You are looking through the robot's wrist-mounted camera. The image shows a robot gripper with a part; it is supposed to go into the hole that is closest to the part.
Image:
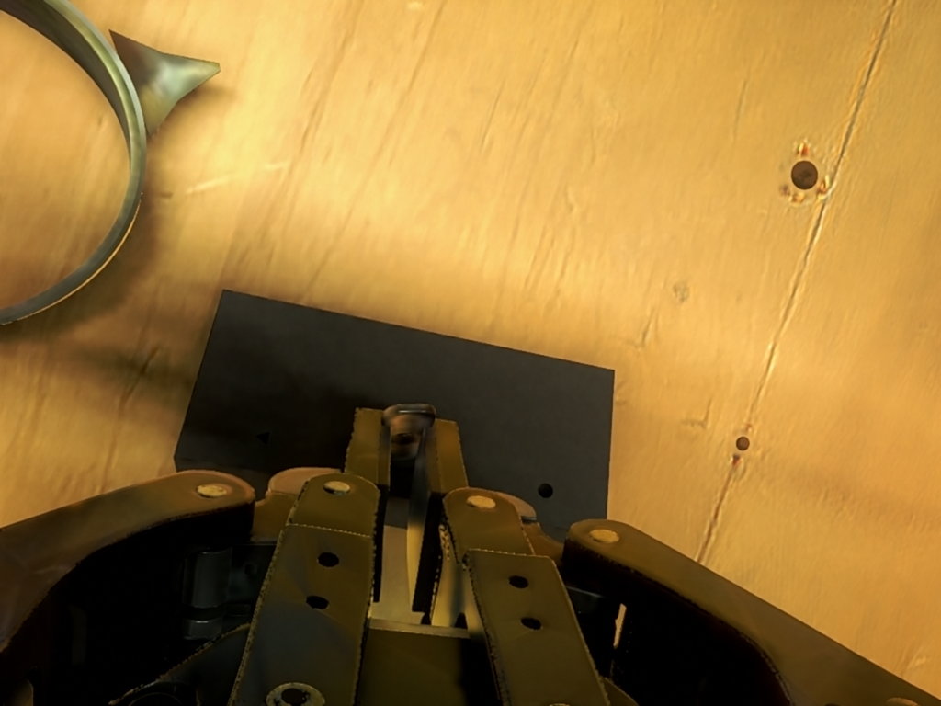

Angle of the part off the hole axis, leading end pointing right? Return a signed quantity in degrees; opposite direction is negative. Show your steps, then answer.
Leading end at (396, 457)
20 mm back along its center line: (408, 420)
If it were straight, that would be at (409, 420)
The difference has a component of 0.9 px left
At about 5.28 px/mm, that's 0.9 / 5.28 = 0.2 mm
Its rear end leans asin(0.2 / 20) = 1° that way, so its leading end points right
Answer: +1
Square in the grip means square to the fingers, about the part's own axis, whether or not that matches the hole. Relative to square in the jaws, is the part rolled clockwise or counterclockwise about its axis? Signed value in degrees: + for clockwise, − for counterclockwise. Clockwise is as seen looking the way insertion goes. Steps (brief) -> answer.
Across its leading end, its midline runs from (375, 457) to (416, 456)
Square in the fingers, that would run from (375, 454) to (416, 459)
So it's rolled about 10° counterclockwise
Answer: -10
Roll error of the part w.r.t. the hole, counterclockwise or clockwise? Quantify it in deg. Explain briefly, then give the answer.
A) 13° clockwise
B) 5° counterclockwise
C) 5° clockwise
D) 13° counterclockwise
Across its leading end, its midline runs from (375, 457) to (416, 456)
Matched to the hole, that would run from (376, 453) to (416, 460)
So it's rolled about 13° counterclockwise
Answer: D
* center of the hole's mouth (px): (407, 464)
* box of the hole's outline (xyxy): [378, 451, 435, 477]
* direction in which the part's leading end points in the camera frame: [-0.19, 0.45, 0.87]
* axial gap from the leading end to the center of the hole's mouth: 2.1 mm
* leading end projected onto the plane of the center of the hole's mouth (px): (394, 460)
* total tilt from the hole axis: 0°
